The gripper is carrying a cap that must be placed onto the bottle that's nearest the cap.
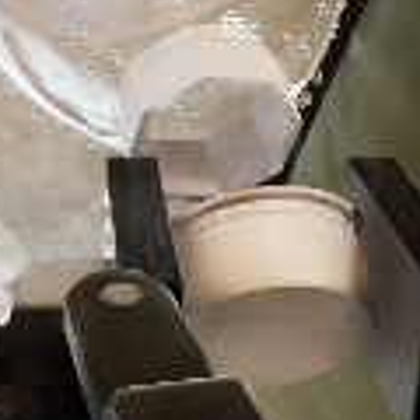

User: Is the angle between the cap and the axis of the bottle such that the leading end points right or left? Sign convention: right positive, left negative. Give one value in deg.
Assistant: 5

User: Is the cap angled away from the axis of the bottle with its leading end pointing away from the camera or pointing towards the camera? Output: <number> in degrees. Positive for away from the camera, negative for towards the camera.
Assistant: -6

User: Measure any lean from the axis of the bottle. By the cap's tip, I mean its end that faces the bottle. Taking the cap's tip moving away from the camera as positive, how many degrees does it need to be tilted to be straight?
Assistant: 6°

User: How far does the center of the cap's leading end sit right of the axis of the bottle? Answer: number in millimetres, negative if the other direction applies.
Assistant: 0.5

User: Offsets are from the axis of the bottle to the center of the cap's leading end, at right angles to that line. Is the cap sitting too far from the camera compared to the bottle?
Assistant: Yes

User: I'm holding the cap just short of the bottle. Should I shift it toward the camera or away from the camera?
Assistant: I should shift it toward the camera.

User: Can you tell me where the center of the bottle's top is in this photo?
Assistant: (213, 143)

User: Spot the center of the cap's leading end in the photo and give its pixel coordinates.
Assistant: (253, 250)

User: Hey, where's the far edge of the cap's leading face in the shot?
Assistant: (272, 303)

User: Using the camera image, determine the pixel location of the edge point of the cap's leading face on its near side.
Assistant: (231, 188)

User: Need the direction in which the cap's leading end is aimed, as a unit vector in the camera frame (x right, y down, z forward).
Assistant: [-0.09, -0.74, 0.66]

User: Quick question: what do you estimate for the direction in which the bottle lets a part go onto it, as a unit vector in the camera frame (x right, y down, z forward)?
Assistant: [-0.15, -0.65, 0.75]

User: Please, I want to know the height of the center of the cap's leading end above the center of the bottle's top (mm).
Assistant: 11.2 mm

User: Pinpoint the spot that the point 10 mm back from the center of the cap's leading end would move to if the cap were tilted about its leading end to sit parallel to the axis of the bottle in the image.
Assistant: (273, 308)

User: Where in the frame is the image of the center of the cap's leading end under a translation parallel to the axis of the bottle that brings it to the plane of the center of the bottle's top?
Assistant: (233, 191)
